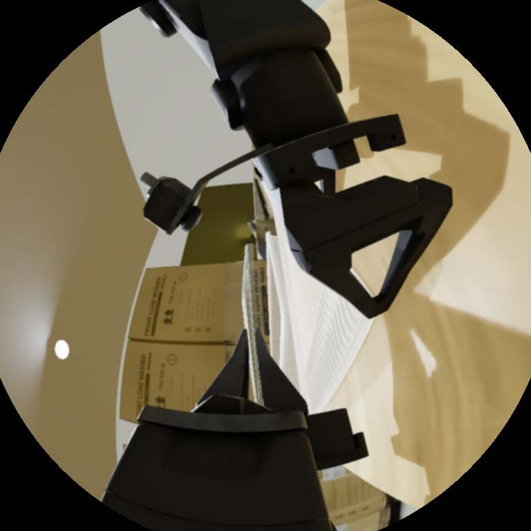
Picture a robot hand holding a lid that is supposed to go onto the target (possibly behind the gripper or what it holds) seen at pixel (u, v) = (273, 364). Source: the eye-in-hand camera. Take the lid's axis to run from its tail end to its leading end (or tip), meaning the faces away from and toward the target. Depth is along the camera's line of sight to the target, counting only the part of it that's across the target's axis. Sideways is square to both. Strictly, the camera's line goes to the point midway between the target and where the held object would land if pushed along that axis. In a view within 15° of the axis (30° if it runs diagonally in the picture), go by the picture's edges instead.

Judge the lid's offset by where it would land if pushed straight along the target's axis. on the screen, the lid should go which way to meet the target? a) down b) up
a
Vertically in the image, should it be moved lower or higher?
Lower
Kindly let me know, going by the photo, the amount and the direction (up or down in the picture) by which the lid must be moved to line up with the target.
Down, 4.8 mm
